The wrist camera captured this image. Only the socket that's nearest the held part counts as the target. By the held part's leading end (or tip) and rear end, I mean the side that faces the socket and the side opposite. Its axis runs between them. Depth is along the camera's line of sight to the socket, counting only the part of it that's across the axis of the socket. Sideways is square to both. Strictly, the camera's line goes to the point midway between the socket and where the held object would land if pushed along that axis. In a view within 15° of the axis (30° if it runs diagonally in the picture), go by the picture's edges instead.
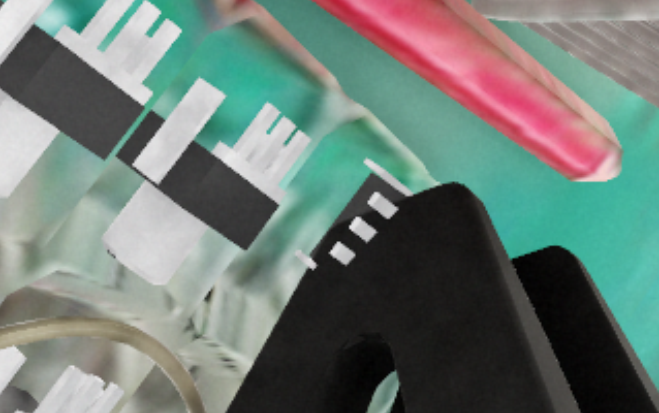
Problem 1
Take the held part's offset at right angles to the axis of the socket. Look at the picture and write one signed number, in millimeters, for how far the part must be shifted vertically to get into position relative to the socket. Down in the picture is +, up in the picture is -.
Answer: +3 mm

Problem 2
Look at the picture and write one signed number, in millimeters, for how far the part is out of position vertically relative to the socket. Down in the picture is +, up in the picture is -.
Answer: -3 mm

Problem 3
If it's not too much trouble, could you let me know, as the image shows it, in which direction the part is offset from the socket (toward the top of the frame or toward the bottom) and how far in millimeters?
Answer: Toward the top of the frame, 3 mm

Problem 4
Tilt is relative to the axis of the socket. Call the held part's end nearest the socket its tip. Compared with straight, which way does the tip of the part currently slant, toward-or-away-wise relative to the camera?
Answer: Away from the camera
